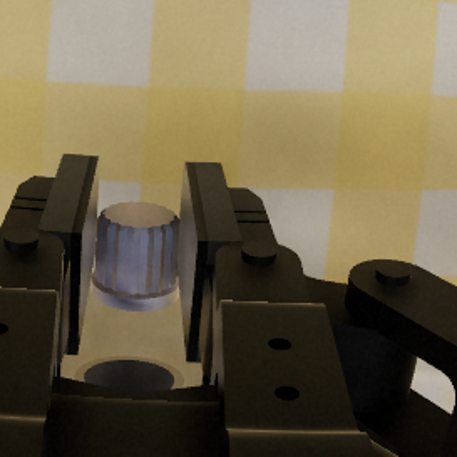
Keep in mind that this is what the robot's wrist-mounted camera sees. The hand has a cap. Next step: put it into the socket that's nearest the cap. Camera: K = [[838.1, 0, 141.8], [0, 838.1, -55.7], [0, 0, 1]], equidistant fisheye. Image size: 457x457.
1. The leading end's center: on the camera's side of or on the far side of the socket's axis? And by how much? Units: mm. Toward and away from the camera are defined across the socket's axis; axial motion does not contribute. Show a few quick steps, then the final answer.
Leading end at (134, 291), socket at (129, 378)
Gap along the axis ≈ 19.4 mm
Pushed straight in, it lands at (130, 379)
Its miss has a component of 0.8 px towards the camera
Scale that way ≈ 2.15 px/mm
Offset = 0.8 / 2.15 = 0.4 mm
Final answer: camera's side, 0.4 mm

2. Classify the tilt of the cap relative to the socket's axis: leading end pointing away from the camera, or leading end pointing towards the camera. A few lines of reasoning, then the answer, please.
Leading end at (134, 291)
10 mm back along its center line: (137, 244)
If it were straight, that would be at (137, 242)
The difference has a component of 1.7 px towards the camera
At about 1.52 px/mm, that's 1.7 / 1.52 = 1.1 mm
Its back end leans asin(1.1 / 10) = 6° that way, so its leading end points away from the camera
Final answer: away

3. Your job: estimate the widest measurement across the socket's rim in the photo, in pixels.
91 px

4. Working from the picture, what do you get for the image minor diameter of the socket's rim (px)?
38 px

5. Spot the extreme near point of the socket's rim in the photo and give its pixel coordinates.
(128, 398)

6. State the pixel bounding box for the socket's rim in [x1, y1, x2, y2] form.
[83, 359, 174, 398]

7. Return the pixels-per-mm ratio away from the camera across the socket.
2.1

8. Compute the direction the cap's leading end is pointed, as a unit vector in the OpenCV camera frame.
[-0.05, 1.00, 0.05]

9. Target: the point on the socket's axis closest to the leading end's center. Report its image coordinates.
(133, 290)
